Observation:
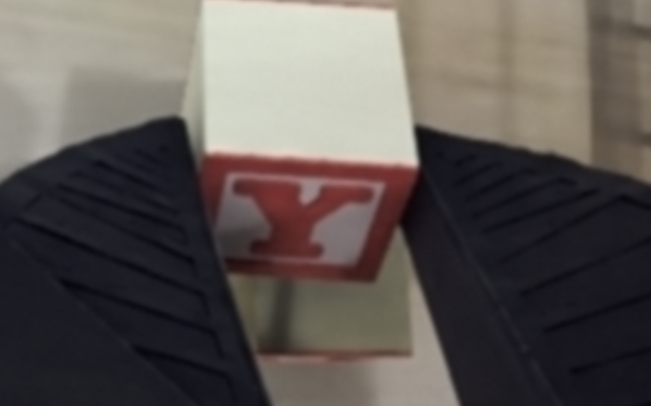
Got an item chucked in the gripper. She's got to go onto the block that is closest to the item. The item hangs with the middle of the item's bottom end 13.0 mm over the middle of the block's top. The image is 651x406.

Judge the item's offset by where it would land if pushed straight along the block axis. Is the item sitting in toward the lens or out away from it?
in
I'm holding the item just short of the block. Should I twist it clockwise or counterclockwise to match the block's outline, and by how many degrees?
Counterclockwise, 8.0 degrees.
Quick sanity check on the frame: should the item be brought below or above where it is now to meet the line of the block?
Below
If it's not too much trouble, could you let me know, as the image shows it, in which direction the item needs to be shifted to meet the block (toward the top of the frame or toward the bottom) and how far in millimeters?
Toward the bottom of the frame, 12.9 mm
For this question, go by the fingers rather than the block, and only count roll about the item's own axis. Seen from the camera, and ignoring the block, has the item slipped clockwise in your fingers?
Yes
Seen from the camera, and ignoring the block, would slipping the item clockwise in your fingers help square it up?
No
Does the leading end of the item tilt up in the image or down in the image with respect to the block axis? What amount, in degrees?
down, 29.4 deg
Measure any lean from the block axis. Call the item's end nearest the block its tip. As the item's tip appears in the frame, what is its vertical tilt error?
Tip tilted down
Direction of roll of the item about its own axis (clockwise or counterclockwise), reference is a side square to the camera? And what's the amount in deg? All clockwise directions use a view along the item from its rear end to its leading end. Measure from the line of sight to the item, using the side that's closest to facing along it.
counterclockwise, 15.1 deg
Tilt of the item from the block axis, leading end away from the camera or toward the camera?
away
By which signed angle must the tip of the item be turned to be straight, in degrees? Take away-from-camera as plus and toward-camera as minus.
-8.7°
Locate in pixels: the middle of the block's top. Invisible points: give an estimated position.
(332, 263)
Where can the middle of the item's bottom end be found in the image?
(273, 194)
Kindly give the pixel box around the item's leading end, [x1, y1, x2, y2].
[180, 112, 375, 283]
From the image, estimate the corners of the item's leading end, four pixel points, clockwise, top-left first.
(180, 112), (357, 124), (375, 283), (181, 271)
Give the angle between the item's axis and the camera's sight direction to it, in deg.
36.2 deg
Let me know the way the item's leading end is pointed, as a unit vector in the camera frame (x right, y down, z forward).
[-0.07, 0.69, 0.72]
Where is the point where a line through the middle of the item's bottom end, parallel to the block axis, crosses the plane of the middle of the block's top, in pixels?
(237, 205)
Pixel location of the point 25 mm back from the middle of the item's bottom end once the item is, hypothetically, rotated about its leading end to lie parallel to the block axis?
(354, 169)
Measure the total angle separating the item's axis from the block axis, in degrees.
30.5 deg
